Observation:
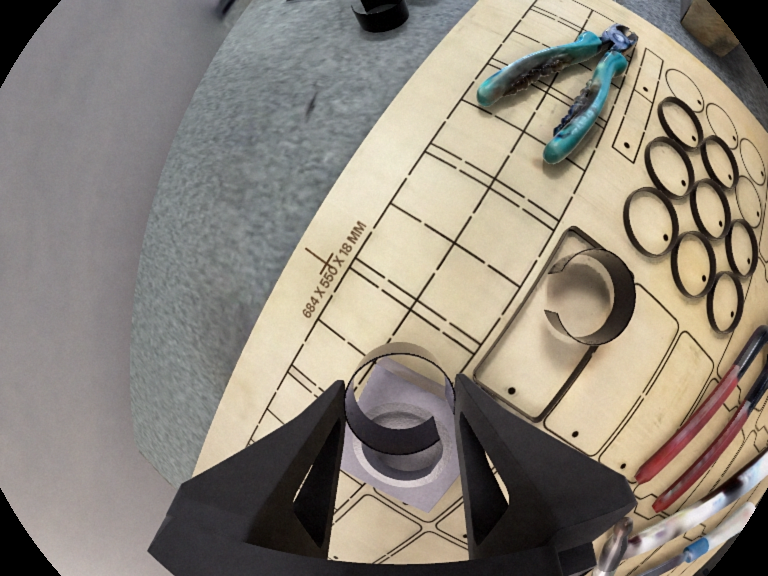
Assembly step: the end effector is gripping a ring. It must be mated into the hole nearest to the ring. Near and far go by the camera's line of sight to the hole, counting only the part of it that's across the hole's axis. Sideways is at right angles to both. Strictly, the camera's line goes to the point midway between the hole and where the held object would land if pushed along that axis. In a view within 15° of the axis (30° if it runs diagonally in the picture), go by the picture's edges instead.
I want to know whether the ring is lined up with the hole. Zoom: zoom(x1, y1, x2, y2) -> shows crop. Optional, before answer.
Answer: zoom(210, 120, 620, 530)
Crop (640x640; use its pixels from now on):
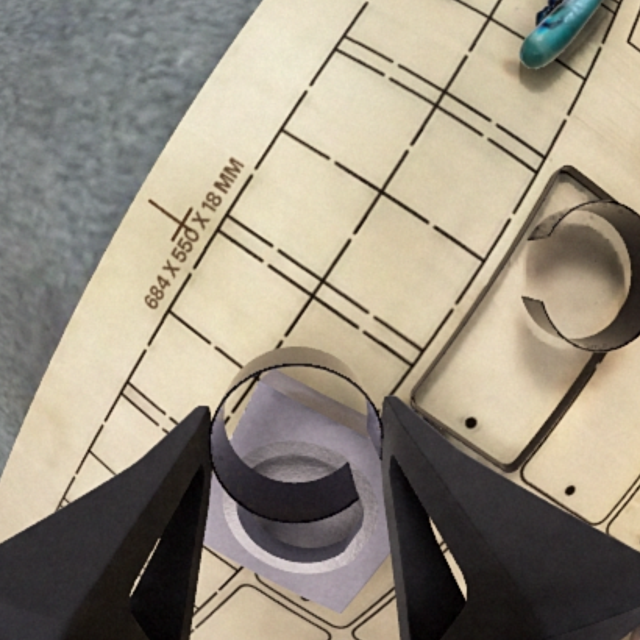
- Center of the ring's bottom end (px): (295, 419)
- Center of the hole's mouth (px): (298, 512)
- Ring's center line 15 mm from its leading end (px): (296, 437)
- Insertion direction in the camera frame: [0.26, 0.00, 0.97]
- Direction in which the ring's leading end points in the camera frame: [0.05, 0.01, 1.00]
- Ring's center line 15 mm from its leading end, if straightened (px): (283, 436)
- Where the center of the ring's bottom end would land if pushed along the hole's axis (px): (307, 401)
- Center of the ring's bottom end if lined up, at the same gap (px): (285, 539)
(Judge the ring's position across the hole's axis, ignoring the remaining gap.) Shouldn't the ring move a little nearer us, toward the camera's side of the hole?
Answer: No
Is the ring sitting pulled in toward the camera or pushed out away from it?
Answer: Pulled in toward the camera, 40.6 mm.
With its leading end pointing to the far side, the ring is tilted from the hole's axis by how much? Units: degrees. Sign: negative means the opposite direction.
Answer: 5.3
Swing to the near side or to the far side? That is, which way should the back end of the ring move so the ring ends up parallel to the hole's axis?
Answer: Far side
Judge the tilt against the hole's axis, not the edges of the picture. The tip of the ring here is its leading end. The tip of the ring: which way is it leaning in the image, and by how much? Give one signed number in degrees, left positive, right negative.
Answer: 11.4°
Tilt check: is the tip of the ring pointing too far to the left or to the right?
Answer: left
